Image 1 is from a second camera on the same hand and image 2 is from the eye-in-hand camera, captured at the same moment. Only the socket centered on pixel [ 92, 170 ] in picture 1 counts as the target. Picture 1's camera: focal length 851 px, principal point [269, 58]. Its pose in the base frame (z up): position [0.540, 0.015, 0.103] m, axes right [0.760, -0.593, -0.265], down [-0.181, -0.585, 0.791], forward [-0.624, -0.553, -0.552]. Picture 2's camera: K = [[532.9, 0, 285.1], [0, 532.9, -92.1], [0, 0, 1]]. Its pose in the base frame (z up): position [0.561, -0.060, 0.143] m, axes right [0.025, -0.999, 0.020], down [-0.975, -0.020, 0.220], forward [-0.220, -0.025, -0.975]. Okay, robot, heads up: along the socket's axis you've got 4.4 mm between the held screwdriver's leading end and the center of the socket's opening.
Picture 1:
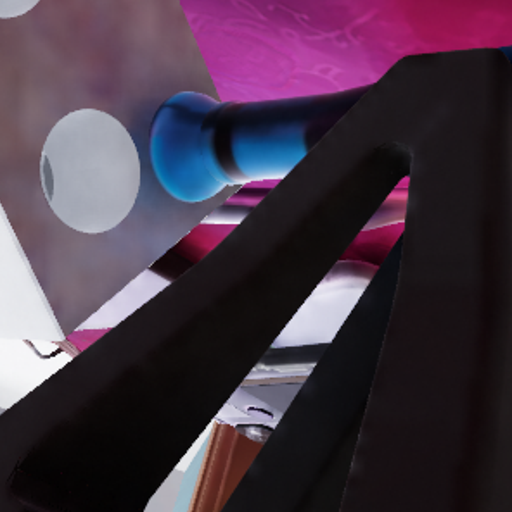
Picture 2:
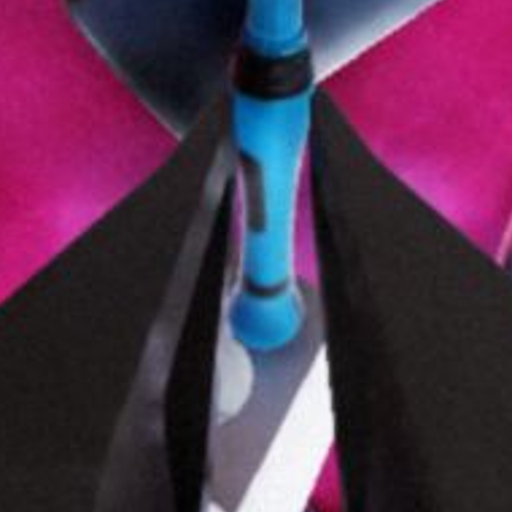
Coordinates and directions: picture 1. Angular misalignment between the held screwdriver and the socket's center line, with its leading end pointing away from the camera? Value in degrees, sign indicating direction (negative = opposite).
2
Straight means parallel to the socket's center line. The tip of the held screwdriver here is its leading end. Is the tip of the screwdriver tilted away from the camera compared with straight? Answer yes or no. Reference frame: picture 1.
yes
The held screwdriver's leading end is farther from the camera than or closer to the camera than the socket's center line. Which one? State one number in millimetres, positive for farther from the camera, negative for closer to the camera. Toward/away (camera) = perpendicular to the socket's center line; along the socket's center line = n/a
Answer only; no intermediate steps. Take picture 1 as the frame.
16
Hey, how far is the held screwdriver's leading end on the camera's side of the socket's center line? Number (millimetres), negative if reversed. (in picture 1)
-16
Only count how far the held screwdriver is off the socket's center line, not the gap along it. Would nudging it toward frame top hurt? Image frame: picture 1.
Yes
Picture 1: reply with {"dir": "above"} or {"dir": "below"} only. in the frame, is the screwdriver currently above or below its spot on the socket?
{"dir": "above"}
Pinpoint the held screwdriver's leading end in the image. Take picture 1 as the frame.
[187, 146]
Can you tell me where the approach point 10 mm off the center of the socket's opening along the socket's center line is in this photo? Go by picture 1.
[137, 163]
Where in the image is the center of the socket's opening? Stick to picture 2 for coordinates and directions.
[209, 377]
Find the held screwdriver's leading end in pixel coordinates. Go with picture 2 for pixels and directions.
[265, 311]
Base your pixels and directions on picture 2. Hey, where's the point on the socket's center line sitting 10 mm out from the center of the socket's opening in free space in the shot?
[208, 339]
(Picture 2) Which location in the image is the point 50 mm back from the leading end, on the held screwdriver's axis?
[271, 129]
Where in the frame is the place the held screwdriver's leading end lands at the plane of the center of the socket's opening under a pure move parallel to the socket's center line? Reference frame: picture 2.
[264, 327]
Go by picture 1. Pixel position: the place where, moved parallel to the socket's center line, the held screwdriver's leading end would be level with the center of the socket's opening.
[169, 149]
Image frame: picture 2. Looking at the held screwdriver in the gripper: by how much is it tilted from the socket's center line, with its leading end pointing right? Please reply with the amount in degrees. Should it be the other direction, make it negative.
0
